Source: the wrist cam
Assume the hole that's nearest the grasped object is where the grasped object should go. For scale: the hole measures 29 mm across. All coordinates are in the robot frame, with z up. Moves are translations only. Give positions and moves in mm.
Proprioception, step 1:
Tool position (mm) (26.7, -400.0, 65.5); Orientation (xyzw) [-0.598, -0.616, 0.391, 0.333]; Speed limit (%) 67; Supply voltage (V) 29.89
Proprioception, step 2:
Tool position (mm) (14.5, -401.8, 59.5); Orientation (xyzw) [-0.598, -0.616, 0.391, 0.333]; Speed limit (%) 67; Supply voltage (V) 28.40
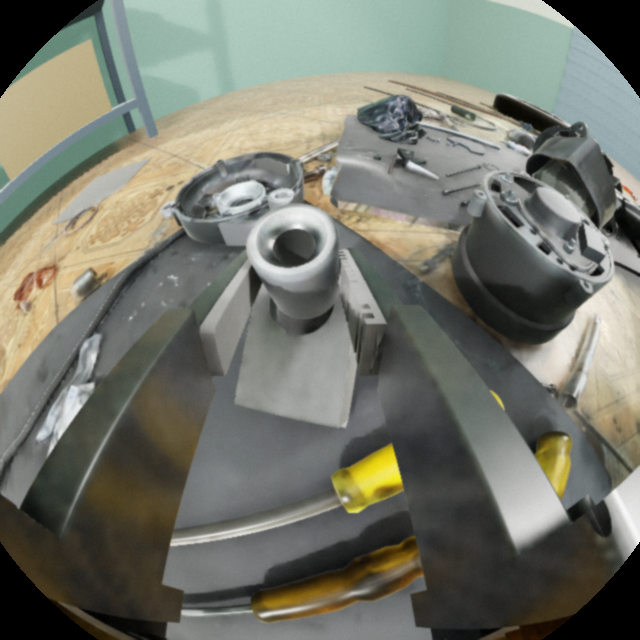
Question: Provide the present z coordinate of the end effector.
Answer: 59.5 mm
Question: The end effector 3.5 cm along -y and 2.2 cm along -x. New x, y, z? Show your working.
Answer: Now at (14.5, -401.8, 59.5)
Move by (-22.0, -35.0, 0.0)
x: 14.5 - 22.0 = -7.5
y: -401.8 - 35.0 = -436.8
z: 59.5 + 0.0 = 59.5
Answer: (-7.5, -436.8, 59.5)
